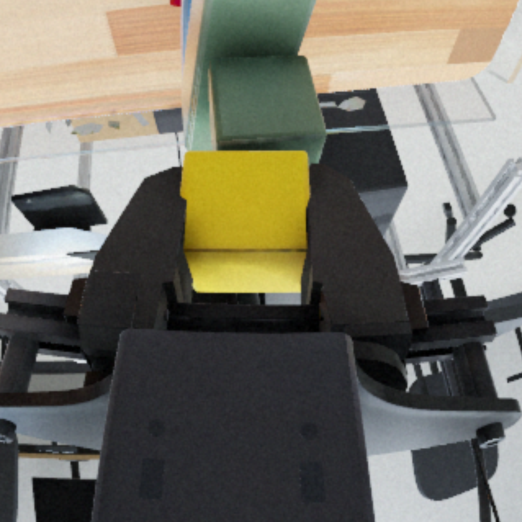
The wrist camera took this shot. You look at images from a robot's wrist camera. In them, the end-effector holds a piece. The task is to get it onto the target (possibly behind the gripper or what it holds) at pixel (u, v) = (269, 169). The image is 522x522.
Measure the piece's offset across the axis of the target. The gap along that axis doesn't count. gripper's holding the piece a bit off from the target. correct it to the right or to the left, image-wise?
to the right
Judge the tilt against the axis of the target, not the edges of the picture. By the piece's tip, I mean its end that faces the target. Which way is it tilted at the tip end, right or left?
right
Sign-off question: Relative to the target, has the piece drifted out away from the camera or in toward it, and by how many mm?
In toward the camera, 3.7 mm
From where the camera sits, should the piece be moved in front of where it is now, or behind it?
behind
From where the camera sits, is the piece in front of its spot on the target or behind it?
in front
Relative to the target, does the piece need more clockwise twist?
Yes.
